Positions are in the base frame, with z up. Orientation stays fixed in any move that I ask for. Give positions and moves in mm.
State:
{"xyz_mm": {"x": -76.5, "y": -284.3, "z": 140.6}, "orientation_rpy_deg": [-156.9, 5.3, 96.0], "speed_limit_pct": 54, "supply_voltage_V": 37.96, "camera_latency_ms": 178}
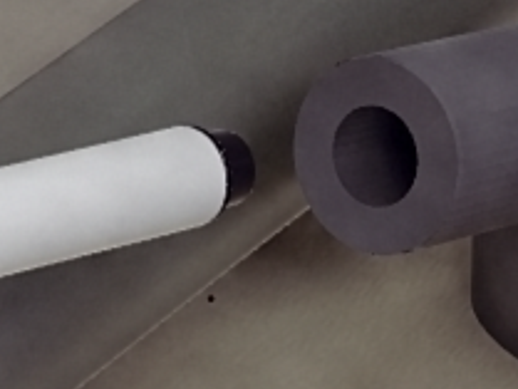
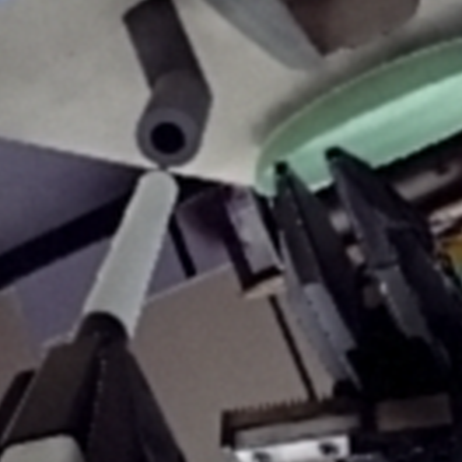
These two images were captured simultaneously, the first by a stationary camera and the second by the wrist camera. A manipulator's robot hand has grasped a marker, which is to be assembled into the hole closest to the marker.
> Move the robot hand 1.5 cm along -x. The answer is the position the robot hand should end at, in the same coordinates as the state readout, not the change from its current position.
{"x": -91.5, "y": -284.3, "z": 140.6}
